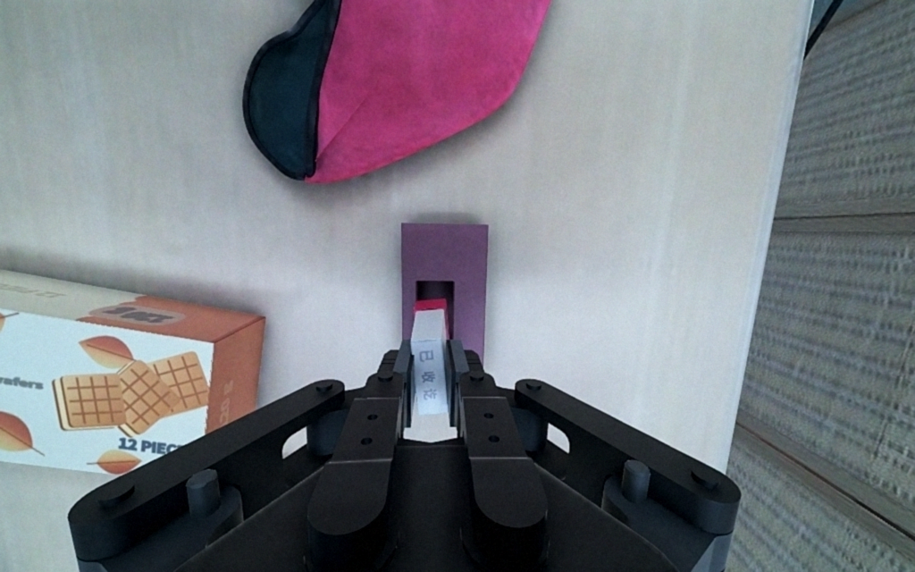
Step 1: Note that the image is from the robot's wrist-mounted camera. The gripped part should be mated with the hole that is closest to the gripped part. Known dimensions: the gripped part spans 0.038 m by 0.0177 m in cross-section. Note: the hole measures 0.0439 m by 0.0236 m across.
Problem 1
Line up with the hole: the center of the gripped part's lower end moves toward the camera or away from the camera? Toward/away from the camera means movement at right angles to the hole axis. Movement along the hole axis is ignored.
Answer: toward
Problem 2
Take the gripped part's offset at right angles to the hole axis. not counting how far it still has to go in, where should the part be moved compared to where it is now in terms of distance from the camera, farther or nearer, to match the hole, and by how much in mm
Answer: nearer, 7.1 mm
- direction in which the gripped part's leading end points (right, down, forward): [-0.04, -0.17, 0.99]
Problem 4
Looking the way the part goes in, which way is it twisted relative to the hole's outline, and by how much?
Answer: Counterclockwise, 6°
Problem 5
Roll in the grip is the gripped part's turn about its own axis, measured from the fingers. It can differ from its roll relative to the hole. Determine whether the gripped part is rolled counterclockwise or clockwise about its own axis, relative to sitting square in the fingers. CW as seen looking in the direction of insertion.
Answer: counterclockwise
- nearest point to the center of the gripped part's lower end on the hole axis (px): (434, 319)
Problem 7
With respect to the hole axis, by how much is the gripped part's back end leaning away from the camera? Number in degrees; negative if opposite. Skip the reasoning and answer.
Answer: 0
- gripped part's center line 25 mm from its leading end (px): (432, 344)
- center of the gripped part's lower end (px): (433, 330)
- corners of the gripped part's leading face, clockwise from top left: (416, 301), (445, 298), (451, 359), (422, 361)
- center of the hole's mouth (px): (434, 315)
